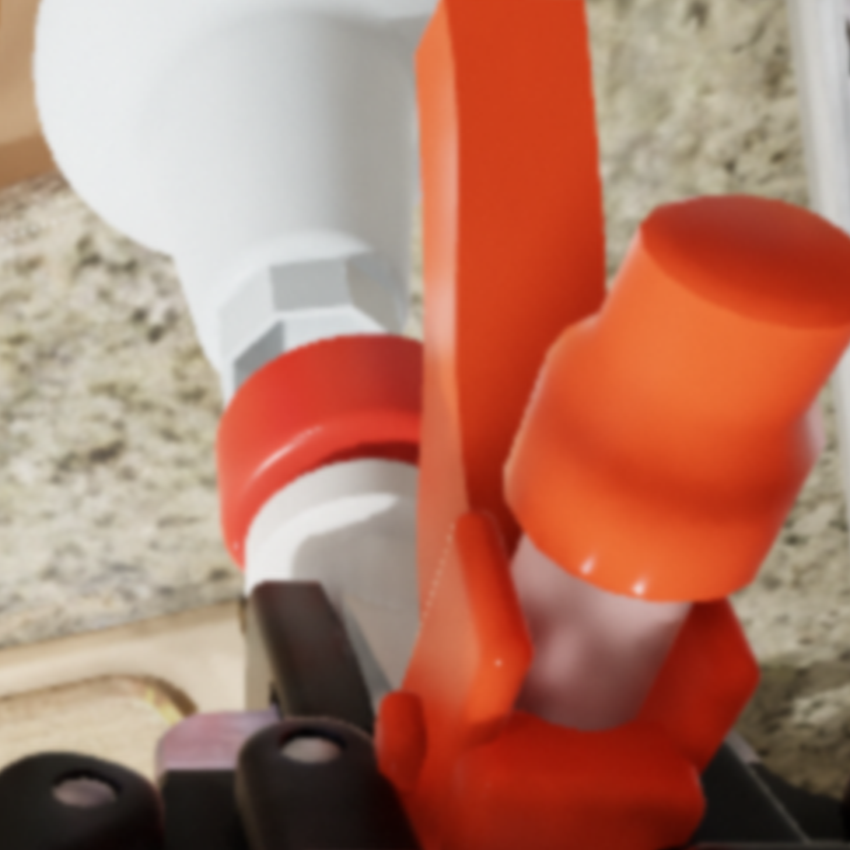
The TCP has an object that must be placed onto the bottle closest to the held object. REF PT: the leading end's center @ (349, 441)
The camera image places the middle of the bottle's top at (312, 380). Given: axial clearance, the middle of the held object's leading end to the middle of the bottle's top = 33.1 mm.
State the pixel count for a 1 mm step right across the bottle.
7.0
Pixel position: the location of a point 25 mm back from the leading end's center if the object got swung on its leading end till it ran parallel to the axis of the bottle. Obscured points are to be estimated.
(374, 590)
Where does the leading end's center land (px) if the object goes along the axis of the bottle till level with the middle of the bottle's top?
(322, 278)
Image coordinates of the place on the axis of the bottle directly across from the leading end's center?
(336, 543)
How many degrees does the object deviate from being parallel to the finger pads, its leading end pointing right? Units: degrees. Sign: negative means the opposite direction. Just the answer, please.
0.8
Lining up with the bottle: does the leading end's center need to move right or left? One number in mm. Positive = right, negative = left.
-3.6
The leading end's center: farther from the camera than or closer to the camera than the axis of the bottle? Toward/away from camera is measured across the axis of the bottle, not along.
Closer
